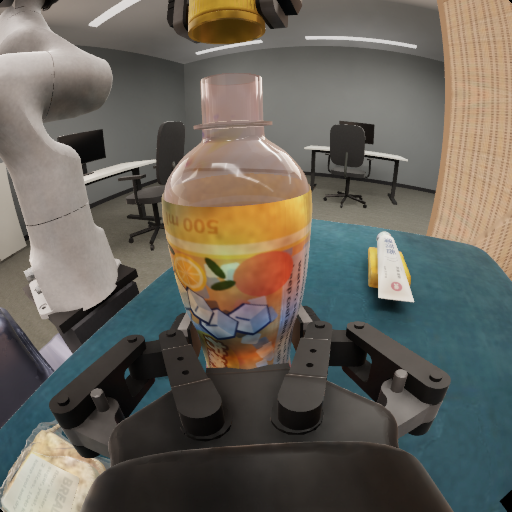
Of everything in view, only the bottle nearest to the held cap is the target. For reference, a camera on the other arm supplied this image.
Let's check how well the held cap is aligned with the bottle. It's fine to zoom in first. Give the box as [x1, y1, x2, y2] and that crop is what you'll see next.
[160, 0, 290, 130]
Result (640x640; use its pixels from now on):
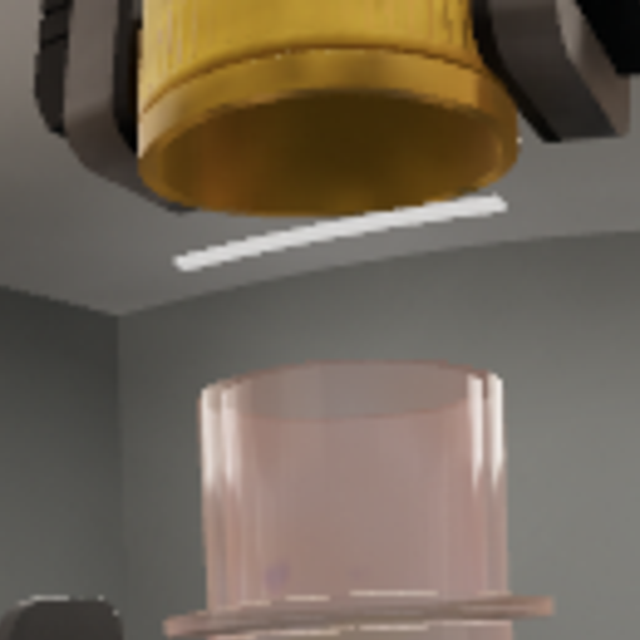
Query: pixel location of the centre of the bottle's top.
[350, 390]
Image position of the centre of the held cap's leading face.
[329, 160]
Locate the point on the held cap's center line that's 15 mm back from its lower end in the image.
[326, 18]
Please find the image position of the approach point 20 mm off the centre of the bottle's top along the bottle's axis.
[346, 184]
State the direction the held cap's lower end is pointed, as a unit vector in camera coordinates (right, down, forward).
[0.03, 0.87, 0.48]
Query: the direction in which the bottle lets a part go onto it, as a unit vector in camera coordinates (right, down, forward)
[0.02, 0.88, 0.48]
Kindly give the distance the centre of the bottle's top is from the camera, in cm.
11.0 cm
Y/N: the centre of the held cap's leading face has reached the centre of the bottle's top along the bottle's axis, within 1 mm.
No
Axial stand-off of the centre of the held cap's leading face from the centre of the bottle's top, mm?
20.9 mm
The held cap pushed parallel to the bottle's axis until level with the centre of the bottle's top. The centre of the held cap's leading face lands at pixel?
[332, 381]
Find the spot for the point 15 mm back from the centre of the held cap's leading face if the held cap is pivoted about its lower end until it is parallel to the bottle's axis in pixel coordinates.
[328, 19]
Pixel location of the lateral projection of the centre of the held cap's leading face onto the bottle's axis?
[346, 176]
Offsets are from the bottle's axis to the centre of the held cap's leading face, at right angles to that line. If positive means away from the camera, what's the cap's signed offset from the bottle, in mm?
-4.1 mm
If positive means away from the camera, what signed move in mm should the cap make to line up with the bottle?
+4.1 mm
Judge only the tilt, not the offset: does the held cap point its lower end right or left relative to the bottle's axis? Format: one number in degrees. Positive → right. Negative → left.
0
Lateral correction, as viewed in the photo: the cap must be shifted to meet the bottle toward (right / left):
Right
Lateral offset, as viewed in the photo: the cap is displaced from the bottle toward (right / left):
Left
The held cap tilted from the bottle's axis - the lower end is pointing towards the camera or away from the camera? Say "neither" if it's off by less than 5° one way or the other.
neither
